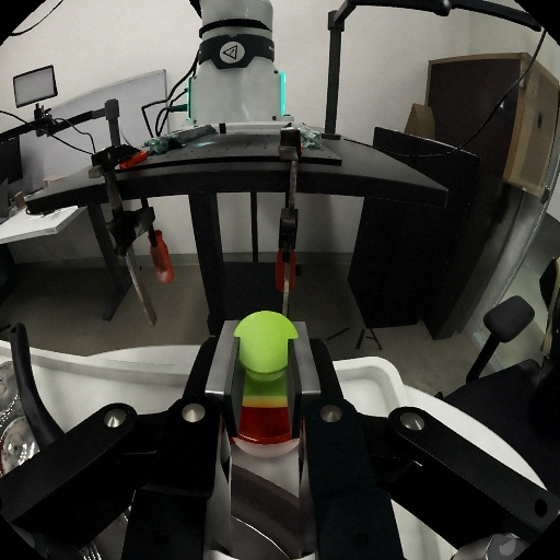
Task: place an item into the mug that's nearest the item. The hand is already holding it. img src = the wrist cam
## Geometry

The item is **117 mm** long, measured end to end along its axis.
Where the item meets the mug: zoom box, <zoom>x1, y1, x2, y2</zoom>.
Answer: <zoom>100, 240, 420, 560</zoom>
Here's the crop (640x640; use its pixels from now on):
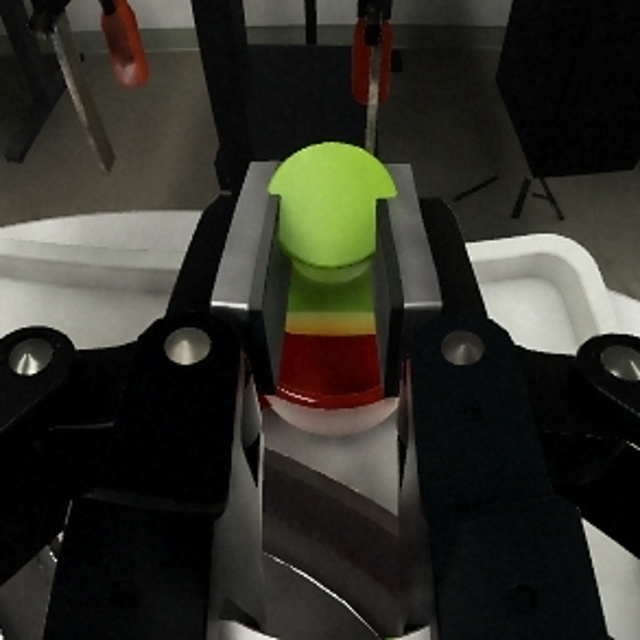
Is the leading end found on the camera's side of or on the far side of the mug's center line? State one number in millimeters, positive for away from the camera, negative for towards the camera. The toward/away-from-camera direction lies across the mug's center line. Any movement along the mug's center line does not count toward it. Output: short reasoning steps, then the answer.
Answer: Leading end at (334, 298), mug at (333, 296)
Gap along the axis ≈ 6.2 mm
Pushed straight in, it lands at (334, 305)
Its miss has a component of 9.5 px towards the camera
Scale that way ≈ 2.24 px/mm
Offset = 9.5 / 2.24 = 4.2 mm
Final answer: -4.2
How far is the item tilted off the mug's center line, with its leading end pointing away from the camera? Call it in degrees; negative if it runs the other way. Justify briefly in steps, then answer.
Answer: If it were straight, the item would be seen about 27° from end-on
It's seen about 7° from end-on
Its tail end leans 27 - 7 = 20° towards the camera, so its leading end points away from the camera
Final answer: 20
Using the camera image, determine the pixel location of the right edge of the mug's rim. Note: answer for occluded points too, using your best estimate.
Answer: (437, 290)
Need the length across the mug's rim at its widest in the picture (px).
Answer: 208
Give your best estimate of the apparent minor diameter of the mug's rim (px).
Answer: 180
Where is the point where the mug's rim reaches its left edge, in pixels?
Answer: (228, 295)
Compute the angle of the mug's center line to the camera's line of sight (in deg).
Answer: 27
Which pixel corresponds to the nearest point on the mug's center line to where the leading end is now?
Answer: (332, 288)
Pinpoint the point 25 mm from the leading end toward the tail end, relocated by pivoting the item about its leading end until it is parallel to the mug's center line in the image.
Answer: (333, 265)
